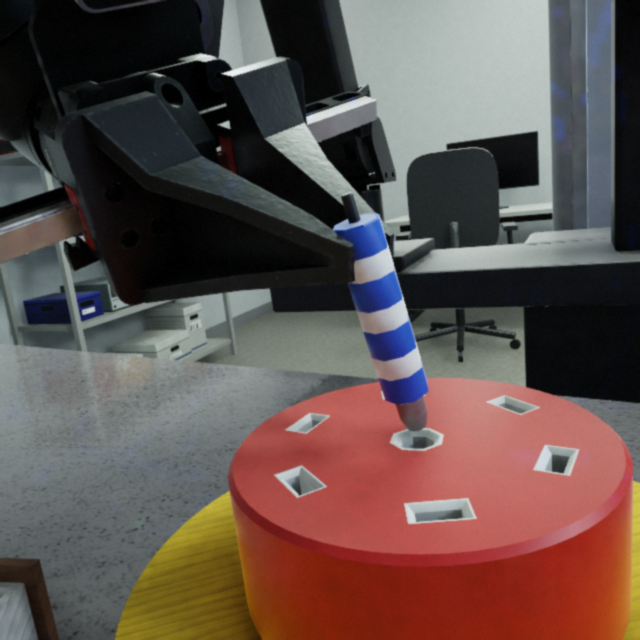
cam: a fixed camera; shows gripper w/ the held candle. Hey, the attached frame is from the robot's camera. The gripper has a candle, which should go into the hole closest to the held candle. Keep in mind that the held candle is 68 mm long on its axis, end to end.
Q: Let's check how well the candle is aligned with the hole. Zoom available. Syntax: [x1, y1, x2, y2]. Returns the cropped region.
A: [330, 310, 490, 470]
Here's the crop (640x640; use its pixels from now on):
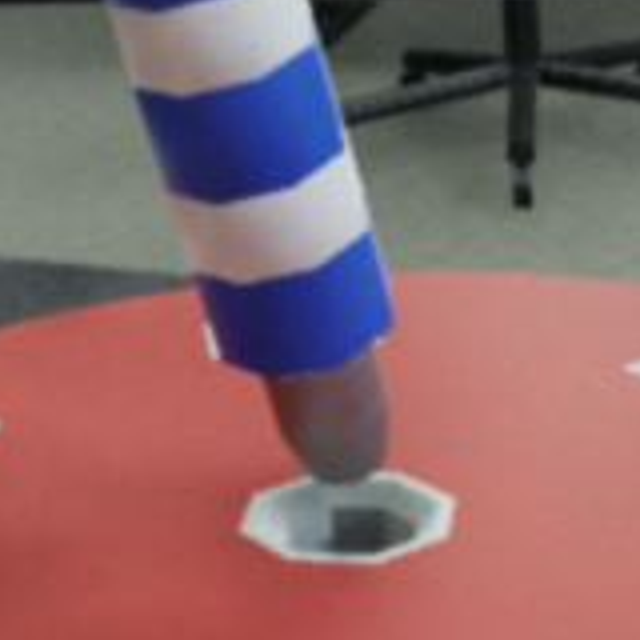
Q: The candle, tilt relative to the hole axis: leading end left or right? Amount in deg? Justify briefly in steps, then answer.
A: Leading end at (348, 463)
30 mm back along its center line: (234, 90)
If it were straight, that would be at (316, 51)
The difference has a component of 82.9 px left
At about 15.09 px/mm, that's 82.9 / 15.09 = 5.5 mm
Its tail end leans asin(5.5 / 30) = 11° that way, so its leading end points right
Answer: 11° right
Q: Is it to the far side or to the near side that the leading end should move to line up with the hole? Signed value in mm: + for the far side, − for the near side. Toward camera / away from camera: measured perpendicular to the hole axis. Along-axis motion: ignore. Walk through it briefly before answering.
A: Leading end at (348, 463), hole at (346, 515)
Gap along the axis ≈ 1.7 mm
Pushed straight in, it lands at (350, 485)
Its miss has a component of 29.9 px to the far side
Scale that way ≈ 6.11 px/mm
Offset = 29.9 / 6.11 = 4.9 mm
Answer: -4.9
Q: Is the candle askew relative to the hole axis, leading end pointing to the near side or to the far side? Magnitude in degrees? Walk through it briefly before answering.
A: If it were straight, the candle would be seen about 66° from end-on
It's seen about 57° from end-on
Its tail end leans 66 - 57 = 9° to the near side, so its leading end points to the far side
Answer: 9° to the far side
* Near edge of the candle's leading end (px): (352, 489)
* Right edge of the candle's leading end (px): (393, 454)
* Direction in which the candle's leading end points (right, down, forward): [0.31, 0.89, 0.34]
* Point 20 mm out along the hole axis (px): (325, 238)
